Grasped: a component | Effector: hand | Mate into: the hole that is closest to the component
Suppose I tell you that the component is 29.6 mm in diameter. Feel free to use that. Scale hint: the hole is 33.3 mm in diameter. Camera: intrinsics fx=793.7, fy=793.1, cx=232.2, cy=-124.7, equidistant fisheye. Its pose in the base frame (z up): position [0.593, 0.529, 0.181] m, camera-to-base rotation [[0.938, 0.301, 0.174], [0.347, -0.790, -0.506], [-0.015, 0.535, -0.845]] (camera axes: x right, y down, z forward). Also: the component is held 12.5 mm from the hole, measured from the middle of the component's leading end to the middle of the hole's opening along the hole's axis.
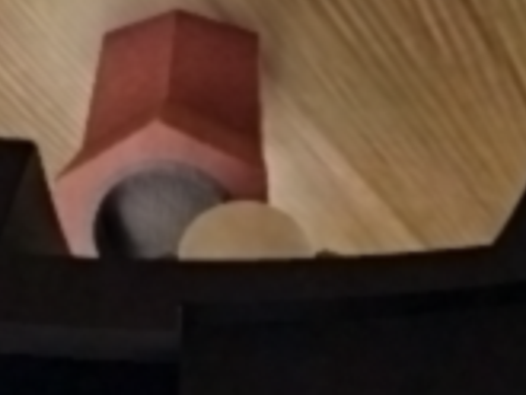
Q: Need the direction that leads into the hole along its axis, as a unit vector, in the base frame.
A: [0.20, -0.61, -0.76]
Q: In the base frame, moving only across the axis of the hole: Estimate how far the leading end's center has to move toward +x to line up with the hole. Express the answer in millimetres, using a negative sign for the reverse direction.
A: -17.7
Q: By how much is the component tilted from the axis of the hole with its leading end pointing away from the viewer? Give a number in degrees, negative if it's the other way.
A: -8
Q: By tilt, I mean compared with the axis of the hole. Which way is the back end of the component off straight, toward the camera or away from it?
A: Away from the camera, by 8°.
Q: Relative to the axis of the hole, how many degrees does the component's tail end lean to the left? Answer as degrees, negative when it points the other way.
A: -1
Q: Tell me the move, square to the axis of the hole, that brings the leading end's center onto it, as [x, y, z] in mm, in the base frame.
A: [-17.7, -5.3, -0.4]
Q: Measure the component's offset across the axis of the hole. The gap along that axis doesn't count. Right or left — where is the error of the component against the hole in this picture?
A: Right
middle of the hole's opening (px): [163, 236]
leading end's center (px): [245, 260]
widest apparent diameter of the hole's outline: 143 px
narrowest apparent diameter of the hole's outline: 129 px
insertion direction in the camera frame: [-0.01, 0.14, 0.99]
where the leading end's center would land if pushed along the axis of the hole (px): [243, 242]
